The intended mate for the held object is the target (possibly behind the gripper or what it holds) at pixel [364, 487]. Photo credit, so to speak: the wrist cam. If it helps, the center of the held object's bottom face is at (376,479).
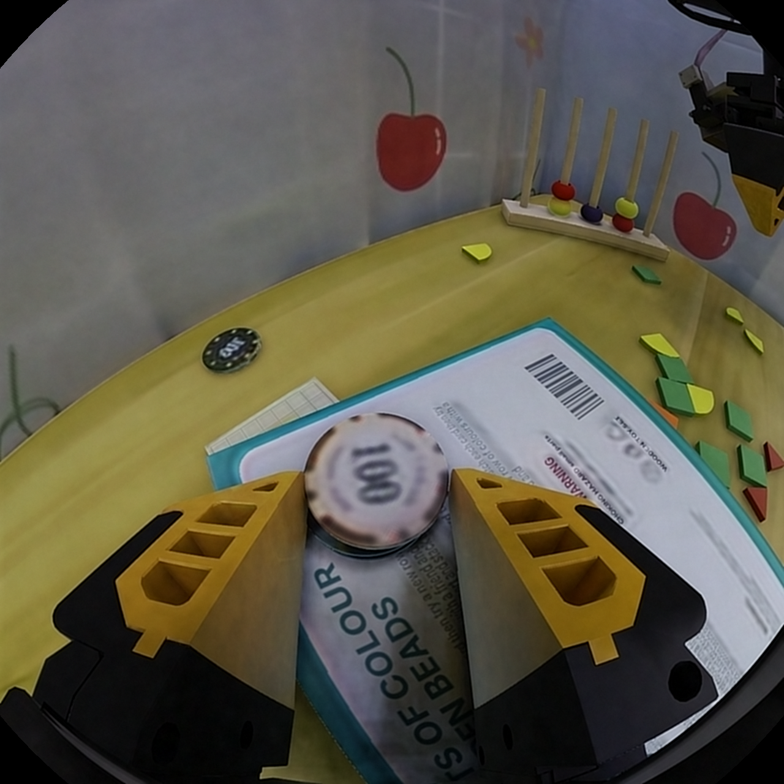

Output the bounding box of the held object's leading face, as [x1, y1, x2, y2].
[305, 417, 447, 549]
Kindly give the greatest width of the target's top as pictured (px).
136 px
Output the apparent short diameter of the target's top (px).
121 px
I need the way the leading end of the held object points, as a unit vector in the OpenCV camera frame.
[0.01, 0.56, 0.83]
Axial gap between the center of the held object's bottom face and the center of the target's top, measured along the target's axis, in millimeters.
5.0 mm
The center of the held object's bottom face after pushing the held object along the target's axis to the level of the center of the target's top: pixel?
(376,486)
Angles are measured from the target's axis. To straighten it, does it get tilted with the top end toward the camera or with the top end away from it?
Top away
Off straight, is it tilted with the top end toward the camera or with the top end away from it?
Top toward
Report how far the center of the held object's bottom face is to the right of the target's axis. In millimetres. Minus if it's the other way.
3.5
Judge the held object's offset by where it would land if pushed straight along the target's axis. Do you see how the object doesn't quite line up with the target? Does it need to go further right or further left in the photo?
It needs to go further left.
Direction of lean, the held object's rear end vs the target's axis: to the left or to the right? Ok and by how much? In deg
Left, 1 degree
